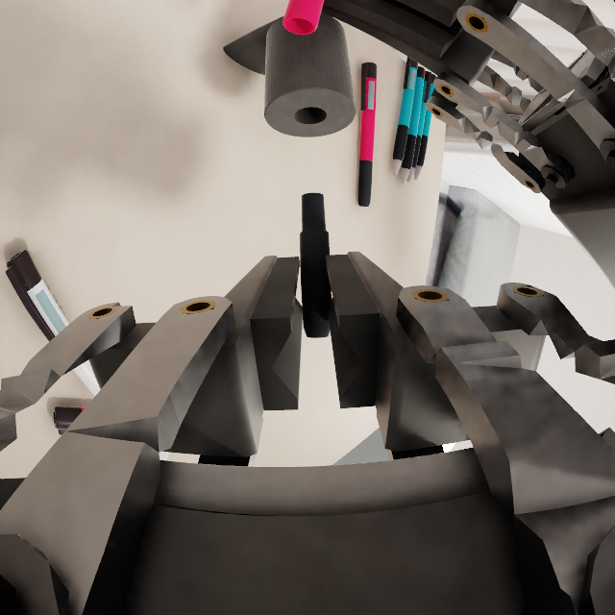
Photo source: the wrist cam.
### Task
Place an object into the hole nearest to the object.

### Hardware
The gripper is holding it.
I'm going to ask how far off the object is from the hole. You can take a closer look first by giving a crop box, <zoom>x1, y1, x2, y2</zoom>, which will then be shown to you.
<zoom>200, 40, 440, 280</zoom>
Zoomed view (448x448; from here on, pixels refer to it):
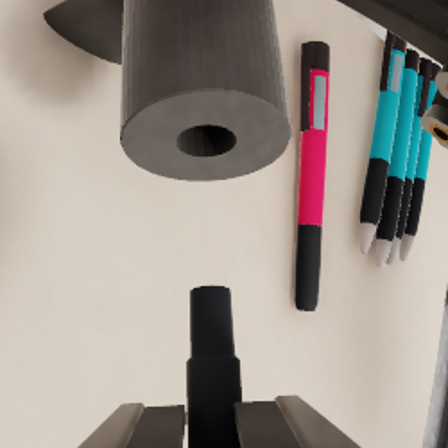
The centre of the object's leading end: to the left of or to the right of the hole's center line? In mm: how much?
0.6 mm left
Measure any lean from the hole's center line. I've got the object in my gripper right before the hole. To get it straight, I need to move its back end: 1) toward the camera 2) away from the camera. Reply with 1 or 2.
1
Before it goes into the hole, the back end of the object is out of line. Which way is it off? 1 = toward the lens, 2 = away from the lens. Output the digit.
2
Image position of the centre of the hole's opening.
[206, 141]
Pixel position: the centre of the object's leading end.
[210, 291]
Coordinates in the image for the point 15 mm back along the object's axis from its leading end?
[213, 366]
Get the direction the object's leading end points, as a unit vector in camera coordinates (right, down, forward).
[-0.04, -1.00, -0.05]
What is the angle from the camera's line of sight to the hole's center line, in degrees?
56
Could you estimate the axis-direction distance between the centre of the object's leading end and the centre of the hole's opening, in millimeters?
34.6
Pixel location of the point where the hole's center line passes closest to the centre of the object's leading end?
[213, 290]
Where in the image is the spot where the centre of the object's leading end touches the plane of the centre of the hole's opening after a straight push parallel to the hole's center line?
[203, 143]
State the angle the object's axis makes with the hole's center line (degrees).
2
